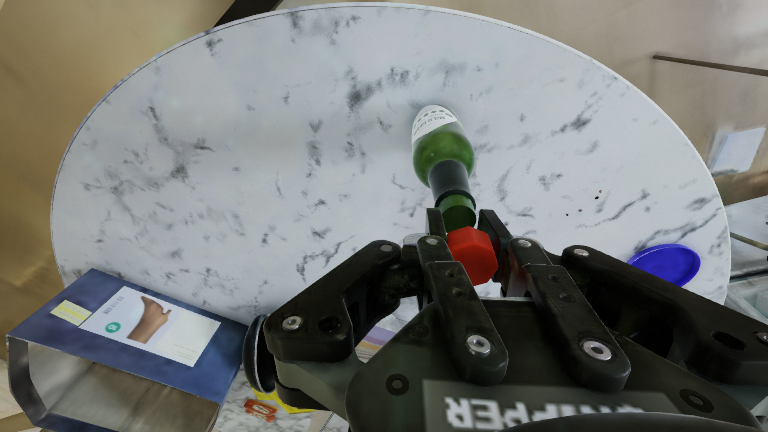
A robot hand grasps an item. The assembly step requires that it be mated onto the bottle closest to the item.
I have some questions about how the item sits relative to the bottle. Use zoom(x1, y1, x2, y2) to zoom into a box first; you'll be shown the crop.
zoom(410, 170, 530, 290)
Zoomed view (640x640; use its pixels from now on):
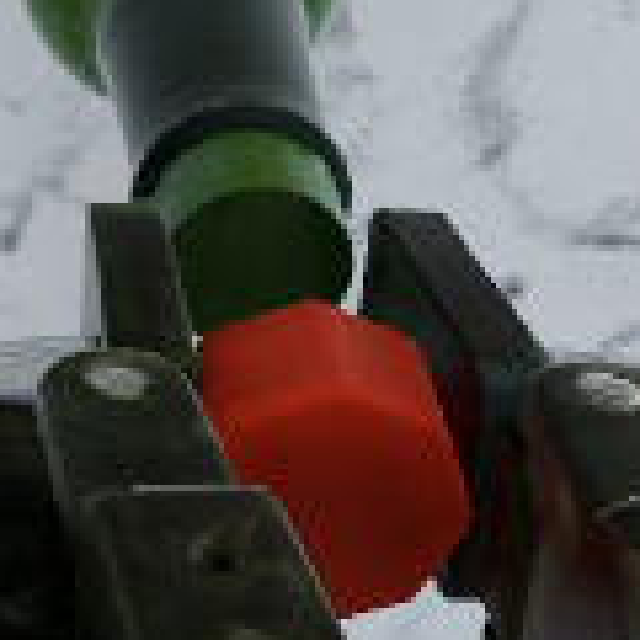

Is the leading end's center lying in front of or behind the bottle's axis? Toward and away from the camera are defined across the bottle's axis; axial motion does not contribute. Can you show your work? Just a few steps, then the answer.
Leading end at (295, 420), bottle at (255, 271)
Gap along the axis ≈ 27.0 mm
Pushed straight on, it lands at (254, 254)
Its miss has a component of 16.8 px toward the viewer
Scale that way ≈ 8.03 px/mm
Offset = 16.8 / 8.03 = 2.1 mm
=> In front

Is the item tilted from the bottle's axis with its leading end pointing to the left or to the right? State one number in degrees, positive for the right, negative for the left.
-2

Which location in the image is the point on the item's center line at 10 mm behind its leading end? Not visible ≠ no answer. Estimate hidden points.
(316, 486)

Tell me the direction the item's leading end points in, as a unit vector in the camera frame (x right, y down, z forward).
[0.07, -0.45, 0.89]

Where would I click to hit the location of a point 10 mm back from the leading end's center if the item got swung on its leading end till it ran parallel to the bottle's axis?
(314, 495)

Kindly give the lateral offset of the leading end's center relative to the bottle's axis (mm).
2.1 mm
